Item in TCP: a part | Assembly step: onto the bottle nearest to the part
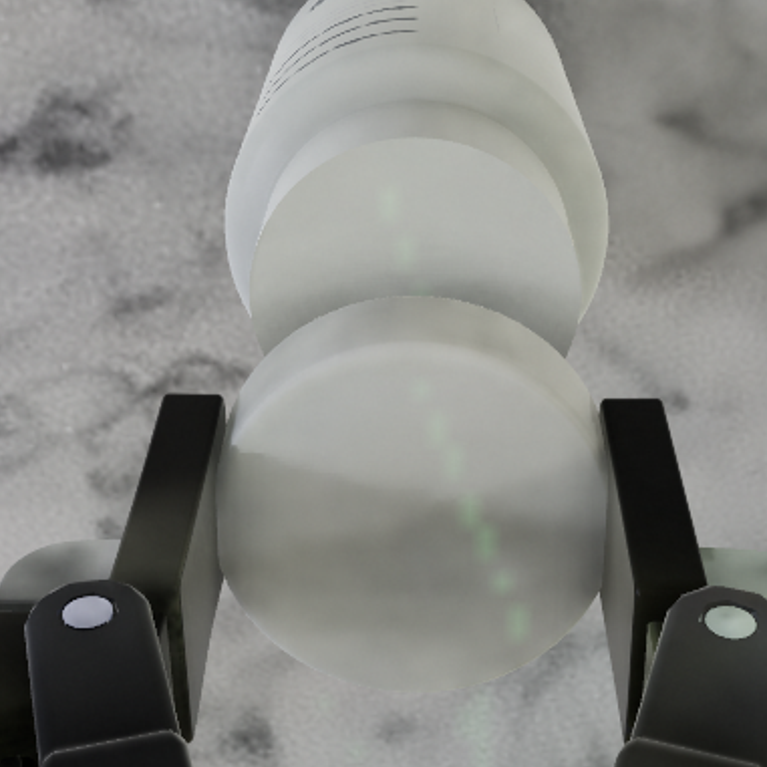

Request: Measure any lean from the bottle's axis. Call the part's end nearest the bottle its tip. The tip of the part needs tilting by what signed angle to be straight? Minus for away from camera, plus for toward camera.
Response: -2°
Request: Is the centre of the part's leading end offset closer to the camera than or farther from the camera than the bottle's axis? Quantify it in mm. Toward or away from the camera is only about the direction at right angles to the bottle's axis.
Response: farther, 19 mm
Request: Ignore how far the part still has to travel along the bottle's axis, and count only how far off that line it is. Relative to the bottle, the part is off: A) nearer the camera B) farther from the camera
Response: B
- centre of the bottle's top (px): (414, 297)
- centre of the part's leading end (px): (414, 470)
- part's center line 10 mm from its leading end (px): (413, 512)
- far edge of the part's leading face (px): (410, 631)
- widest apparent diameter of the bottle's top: 333 px
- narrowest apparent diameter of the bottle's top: 307 px
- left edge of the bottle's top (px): (248, 294)
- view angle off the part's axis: 29°
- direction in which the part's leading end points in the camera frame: [0.03, -0.39, 0.92]
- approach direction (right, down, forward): [0.02, -0.37, 0.93]
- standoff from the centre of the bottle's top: 8 mm
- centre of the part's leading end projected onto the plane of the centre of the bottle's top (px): (415, 439)
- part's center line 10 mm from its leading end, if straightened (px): (413, 510)
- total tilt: 2°
